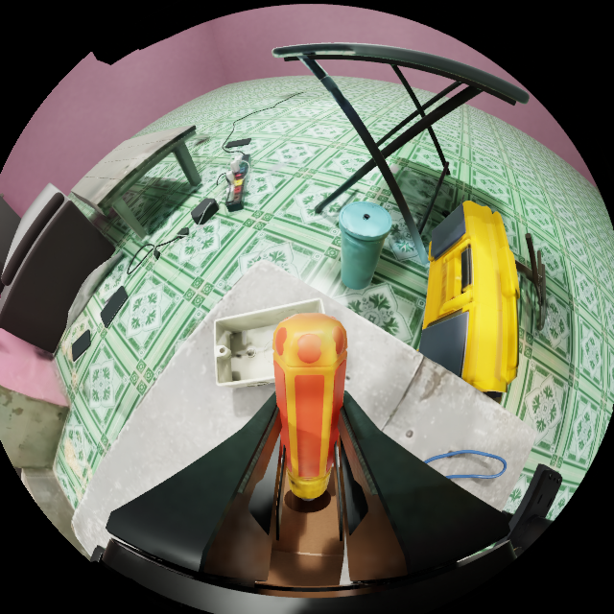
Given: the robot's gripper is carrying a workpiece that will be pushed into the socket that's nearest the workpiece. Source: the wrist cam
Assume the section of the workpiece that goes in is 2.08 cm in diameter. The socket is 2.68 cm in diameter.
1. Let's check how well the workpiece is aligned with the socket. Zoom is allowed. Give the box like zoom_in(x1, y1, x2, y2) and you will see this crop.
zoom_in(220, 380, 430, 590)
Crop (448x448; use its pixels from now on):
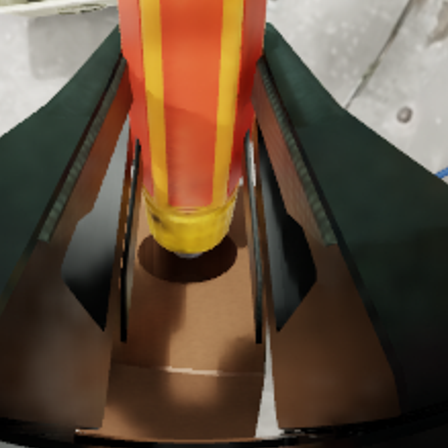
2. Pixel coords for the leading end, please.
(189, 243)
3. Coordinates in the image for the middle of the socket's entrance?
(187, 252)
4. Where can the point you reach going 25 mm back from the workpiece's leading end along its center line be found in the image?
(189, 199)
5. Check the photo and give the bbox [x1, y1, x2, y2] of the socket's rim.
[137, 224, 237, 283]
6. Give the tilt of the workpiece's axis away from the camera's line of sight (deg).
26.6
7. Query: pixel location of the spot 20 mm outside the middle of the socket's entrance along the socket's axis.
(186, 197)
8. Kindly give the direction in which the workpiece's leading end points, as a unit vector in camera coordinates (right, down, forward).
[0.00, 0.96, 0.29]
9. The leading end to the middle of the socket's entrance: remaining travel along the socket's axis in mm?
2.8 mm
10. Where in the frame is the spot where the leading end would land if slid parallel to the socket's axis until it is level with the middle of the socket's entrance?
(189, 250)
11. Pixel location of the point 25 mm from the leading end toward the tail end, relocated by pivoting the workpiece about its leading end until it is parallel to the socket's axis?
(188, 171)
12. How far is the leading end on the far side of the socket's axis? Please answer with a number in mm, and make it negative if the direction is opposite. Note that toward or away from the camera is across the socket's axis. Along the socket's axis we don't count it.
+0.6
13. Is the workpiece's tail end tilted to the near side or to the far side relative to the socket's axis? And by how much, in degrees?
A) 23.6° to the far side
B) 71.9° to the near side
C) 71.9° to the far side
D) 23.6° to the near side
D
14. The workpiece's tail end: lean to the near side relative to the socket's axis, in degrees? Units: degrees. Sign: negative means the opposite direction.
+23.6
